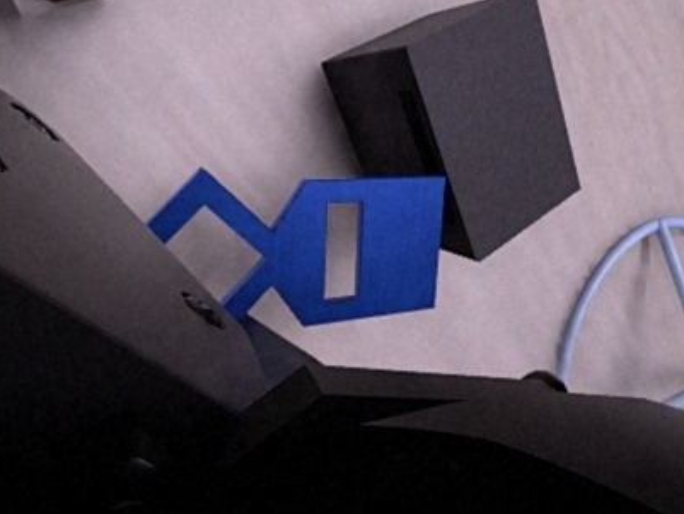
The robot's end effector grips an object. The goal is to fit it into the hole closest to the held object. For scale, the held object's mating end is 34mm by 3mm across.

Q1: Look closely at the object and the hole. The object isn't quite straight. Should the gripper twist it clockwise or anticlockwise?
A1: anticlockwise
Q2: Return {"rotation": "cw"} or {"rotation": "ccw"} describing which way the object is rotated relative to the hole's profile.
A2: {"rotation": "cw"}
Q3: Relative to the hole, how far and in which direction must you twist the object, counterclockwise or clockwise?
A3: Twist it 3° counterclockwise.
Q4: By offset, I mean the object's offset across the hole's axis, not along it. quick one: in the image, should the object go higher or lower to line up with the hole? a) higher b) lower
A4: a
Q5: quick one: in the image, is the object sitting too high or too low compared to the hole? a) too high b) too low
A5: b
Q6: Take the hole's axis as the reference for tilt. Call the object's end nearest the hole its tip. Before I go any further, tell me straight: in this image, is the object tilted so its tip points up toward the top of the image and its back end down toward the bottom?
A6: No
